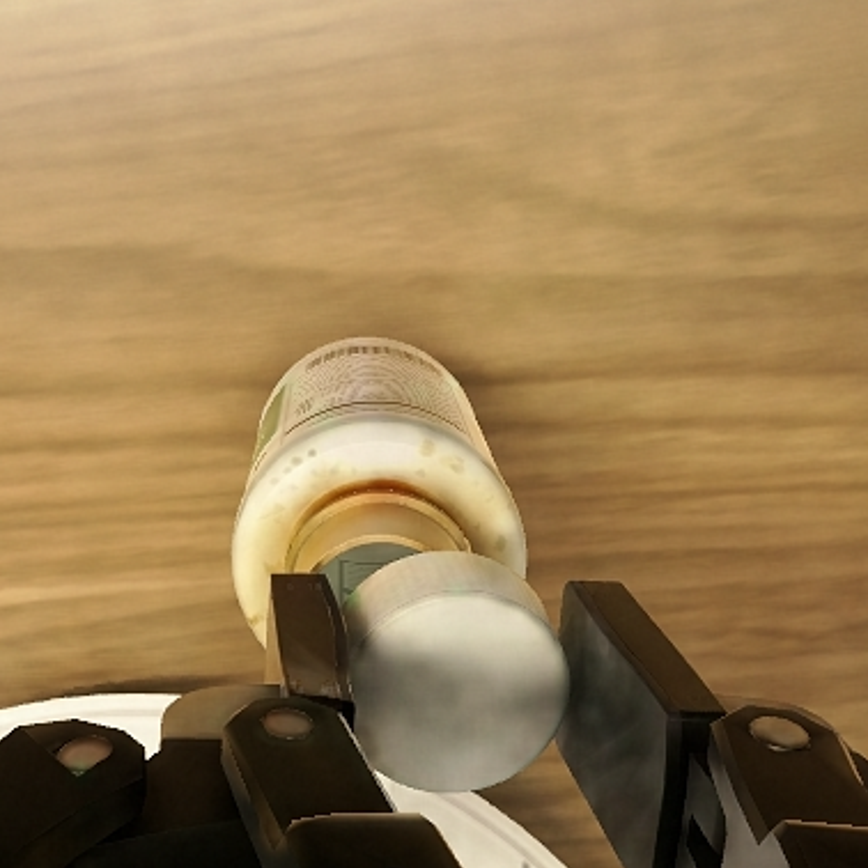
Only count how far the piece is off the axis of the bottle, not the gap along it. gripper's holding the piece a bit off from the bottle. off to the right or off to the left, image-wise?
to the right
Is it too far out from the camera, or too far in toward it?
Too far out from the camera, 2.9 mm.
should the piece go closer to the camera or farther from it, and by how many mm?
closer to the camera, 2.9 mm
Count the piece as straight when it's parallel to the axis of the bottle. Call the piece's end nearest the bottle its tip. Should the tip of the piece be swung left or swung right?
It should be swung right.
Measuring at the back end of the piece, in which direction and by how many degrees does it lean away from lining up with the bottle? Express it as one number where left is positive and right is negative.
-6°
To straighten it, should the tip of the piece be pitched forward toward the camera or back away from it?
The tip should be pitched back away from the camera.
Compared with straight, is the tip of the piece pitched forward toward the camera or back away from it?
The tip is pitched forward toward the camera.
